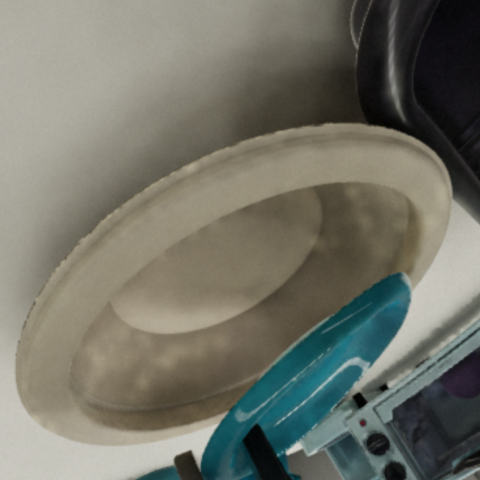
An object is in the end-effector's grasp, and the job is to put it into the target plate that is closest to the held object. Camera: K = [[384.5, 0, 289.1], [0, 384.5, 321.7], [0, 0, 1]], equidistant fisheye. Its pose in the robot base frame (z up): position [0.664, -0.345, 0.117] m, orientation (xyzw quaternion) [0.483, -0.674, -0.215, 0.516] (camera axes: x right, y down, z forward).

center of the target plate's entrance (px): [271, 339]
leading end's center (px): [299, 371]
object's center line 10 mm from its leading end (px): [318, 390]
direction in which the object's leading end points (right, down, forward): [-0.67, -0.64, 0.37]
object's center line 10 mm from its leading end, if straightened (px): [313, 394]
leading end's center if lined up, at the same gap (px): [287, 367]
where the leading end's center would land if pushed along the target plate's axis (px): [284, 345]
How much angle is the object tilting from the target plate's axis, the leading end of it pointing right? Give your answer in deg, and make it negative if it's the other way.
-13
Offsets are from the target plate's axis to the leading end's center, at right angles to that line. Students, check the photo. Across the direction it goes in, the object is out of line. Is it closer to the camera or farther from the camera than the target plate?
Farther
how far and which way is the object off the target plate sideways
2.8 mm right
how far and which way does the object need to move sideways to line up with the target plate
2.8 mm left
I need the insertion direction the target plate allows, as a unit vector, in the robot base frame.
[0.00, 0.00, -1.00]
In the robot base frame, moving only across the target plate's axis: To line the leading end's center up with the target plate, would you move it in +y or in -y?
+y
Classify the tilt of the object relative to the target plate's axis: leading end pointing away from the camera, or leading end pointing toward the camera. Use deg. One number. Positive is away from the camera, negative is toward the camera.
+1
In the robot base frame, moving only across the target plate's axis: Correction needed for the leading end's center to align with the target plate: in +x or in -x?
+x
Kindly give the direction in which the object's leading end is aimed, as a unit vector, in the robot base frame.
[-0.06, 0.22, -0.97]
